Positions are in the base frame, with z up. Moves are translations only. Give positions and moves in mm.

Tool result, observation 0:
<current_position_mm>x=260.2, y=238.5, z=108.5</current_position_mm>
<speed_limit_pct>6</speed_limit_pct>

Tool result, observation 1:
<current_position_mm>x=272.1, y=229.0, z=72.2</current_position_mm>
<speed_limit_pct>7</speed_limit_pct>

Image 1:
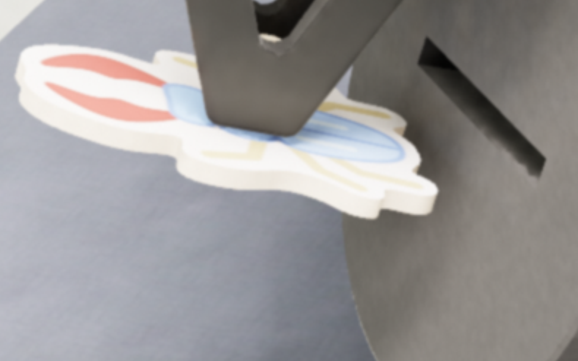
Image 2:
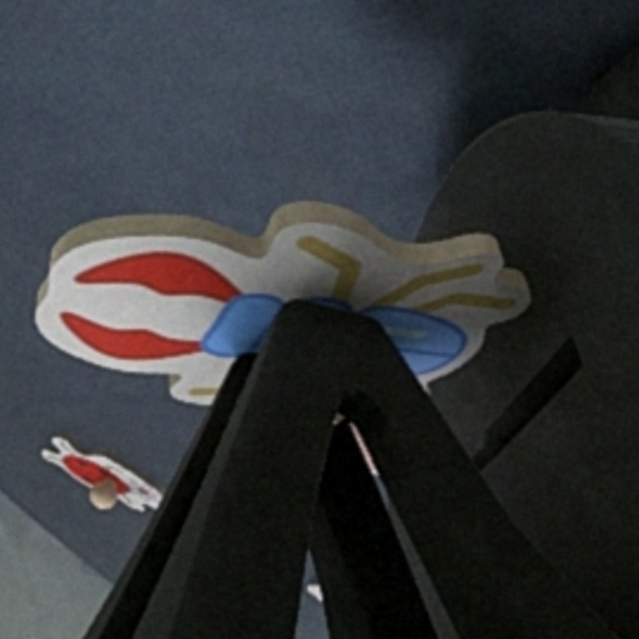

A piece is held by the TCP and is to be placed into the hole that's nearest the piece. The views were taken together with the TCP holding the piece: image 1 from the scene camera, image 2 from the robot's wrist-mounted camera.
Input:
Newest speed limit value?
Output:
7%
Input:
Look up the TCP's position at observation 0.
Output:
x=260.2, y=238.5, z=108.5
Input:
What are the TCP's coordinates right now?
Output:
x=272.1, y=229.0, z=72.2
